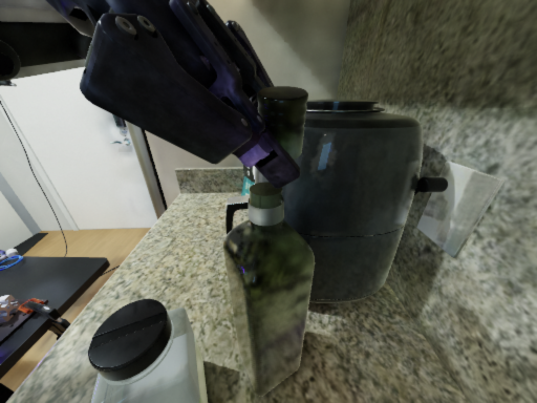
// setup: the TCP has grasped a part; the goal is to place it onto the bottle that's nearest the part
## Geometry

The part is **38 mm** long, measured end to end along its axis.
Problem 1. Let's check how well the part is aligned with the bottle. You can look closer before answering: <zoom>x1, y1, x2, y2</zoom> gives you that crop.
<zoom>210, 70, 370, 230</zoom>
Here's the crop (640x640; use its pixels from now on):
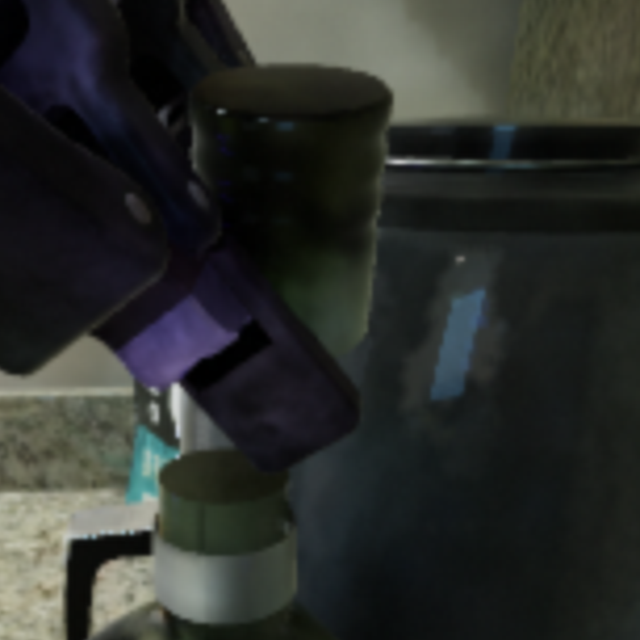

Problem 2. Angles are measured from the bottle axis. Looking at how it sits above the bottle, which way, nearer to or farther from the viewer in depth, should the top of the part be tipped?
Away from the viewer

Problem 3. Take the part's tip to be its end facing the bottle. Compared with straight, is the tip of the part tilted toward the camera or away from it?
The tip is tilted 14° away from the camera.

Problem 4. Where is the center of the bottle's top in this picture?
(223, 473)

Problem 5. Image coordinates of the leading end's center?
(282, 321)

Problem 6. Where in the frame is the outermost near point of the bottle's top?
(221, 504)

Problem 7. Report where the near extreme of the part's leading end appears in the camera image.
(285, 365)

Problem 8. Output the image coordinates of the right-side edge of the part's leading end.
(366, 321)

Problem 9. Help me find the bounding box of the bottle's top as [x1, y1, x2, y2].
[156, 447, 290, 504]

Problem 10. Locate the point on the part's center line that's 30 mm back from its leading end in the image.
(288, 143)

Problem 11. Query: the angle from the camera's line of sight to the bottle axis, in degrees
65°

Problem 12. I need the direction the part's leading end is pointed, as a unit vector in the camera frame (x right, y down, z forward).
[0.01, 0.74, 0.67]

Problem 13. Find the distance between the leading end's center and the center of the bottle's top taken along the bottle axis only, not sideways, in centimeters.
3.1 cm

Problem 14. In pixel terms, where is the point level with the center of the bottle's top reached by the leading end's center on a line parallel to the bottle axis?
(278, 479)
